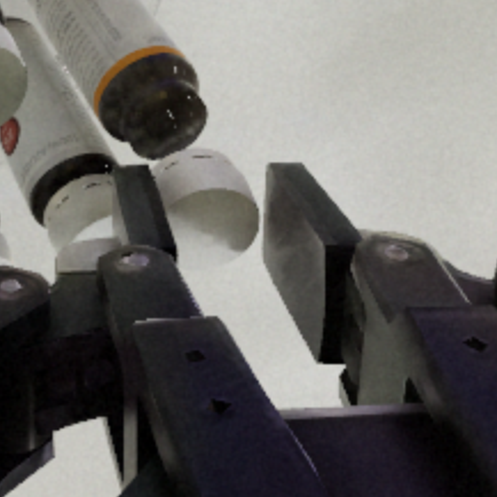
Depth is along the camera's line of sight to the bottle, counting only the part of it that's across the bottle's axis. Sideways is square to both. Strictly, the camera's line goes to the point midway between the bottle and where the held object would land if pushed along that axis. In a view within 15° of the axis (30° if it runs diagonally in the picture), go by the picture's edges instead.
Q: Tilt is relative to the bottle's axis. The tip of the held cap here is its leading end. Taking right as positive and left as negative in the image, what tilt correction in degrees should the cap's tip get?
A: -8°
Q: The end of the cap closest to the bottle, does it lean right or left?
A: It leans right.
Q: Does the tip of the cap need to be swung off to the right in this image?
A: No.
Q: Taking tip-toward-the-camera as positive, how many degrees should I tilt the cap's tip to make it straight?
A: 14 degrees
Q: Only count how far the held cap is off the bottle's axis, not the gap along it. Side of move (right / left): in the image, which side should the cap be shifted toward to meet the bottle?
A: Right
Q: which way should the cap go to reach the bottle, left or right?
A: right
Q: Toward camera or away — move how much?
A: 2.2 mm toward the camera.
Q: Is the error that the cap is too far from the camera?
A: Yes
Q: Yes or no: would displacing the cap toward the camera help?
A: Yes
